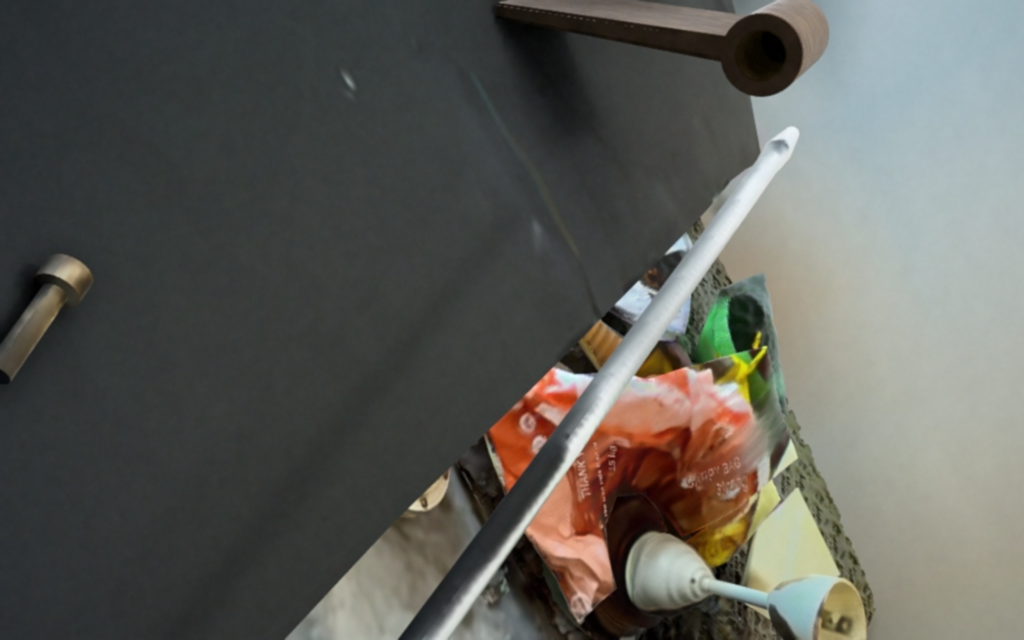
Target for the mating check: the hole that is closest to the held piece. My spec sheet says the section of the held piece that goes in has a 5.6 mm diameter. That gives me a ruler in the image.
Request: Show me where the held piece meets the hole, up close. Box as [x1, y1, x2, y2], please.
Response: [710, 0, 940, 230]
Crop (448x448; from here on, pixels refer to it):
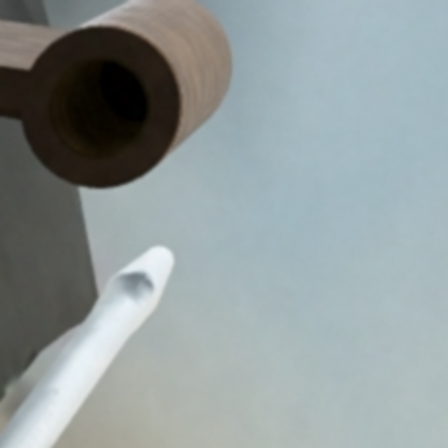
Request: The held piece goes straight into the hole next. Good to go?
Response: Not yet. Swing the held piece's tail end 4.0° to the right and 9.8° toward the top of the picture, pivoting on its leading end. Move the held piece 11.5 mm to the left and 12.2 mm toward the top of the picture. Then slide it straight in.
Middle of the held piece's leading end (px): x=159, y=259
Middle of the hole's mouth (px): x=99, y=108
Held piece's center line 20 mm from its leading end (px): x=109, y=329
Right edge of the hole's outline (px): x=147, y=110
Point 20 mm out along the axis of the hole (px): x=64, y=132
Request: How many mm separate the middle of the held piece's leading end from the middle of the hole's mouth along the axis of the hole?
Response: Can't tell exactly from nearly end-on: probably 7 to 37 mm. A side view would help.
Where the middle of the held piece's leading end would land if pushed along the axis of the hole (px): x=193, y=222
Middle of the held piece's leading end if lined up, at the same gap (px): x=57, y=136
